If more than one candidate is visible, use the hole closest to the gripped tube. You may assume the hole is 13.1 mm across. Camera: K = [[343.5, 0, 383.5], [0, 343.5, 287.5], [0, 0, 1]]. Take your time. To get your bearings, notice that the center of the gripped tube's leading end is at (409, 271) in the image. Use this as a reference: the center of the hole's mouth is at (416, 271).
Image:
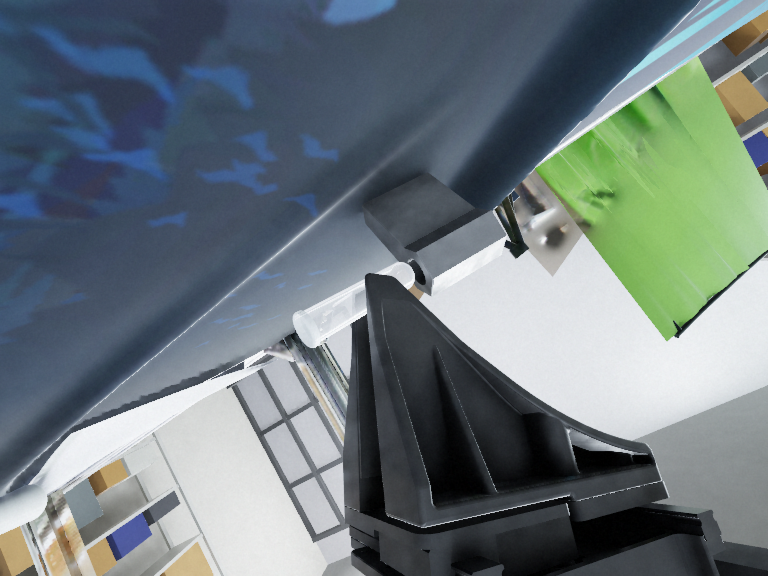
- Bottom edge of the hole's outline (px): (424, 285)
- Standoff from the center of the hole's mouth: 1.3 mm
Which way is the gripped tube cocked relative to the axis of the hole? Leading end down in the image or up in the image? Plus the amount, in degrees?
0°
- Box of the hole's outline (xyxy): [407, 258, 425, 285]
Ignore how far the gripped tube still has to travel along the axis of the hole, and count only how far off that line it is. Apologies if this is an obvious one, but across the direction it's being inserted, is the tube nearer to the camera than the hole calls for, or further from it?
further
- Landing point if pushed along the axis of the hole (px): (411, 270)
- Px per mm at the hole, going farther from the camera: 0.8
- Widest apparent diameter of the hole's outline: 31 px
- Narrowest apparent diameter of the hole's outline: 11 px
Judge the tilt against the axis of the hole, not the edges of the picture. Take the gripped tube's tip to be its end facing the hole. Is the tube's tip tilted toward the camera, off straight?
No.
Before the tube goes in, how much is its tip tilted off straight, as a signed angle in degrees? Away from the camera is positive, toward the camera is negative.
+19°
